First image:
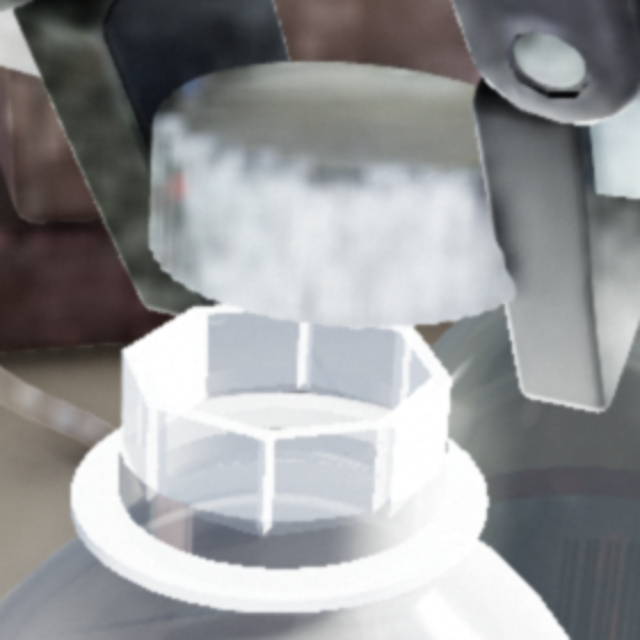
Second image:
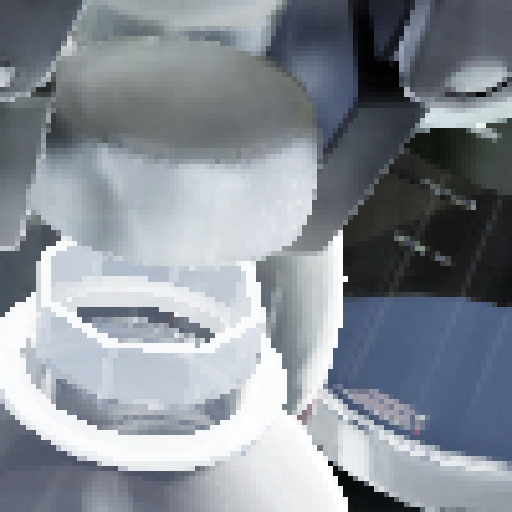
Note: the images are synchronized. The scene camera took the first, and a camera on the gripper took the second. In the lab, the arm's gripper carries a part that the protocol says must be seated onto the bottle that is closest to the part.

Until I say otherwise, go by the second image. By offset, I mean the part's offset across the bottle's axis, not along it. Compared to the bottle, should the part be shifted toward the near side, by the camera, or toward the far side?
Toward the near side, 7.1 mm.
